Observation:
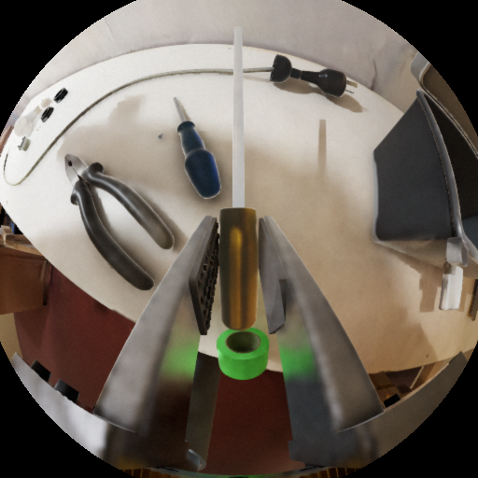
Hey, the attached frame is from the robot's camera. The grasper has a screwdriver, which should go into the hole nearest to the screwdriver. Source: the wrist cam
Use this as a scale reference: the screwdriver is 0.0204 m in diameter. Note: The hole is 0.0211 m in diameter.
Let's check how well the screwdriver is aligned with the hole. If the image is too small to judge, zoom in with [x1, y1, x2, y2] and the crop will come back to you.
[100, 160, 330, 390]
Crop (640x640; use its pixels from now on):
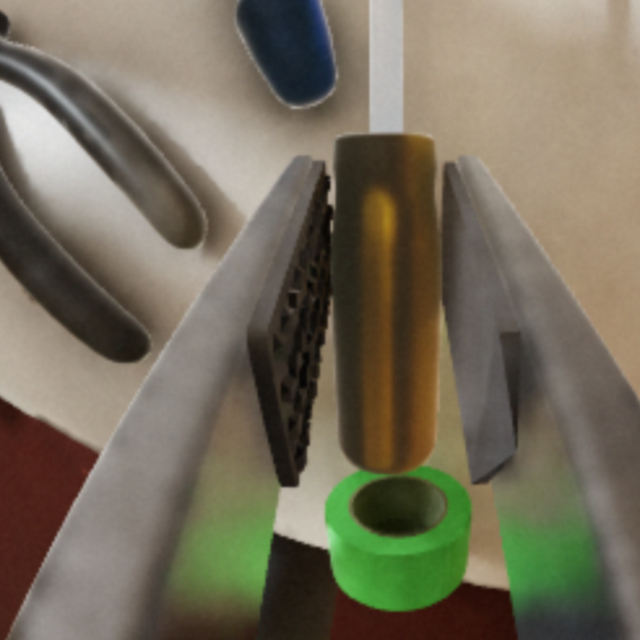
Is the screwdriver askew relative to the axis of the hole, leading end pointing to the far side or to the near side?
Near side
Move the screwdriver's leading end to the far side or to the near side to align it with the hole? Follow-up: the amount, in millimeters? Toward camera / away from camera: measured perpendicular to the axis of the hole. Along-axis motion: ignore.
Far side, 3.0 mm
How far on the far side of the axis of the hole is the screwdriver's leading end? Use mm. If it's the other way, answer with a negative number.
-3.0
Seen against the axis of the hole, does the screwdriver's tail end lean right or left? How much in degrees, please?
Right, 1°
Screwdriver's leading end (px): (387, 456)
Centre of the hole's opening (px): (398, 504)
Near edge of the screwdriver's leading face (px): (387, 480)
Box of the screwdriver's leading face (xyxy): [345, 435, 428, 480]
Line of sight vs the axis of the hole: 48°
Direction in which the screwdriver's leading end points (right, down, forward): [0.01, 0.99, 0.13]
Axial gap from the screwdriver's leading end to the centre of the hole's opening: 16.8 mm
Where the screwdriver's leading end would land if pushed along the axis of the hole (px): (389, 513)
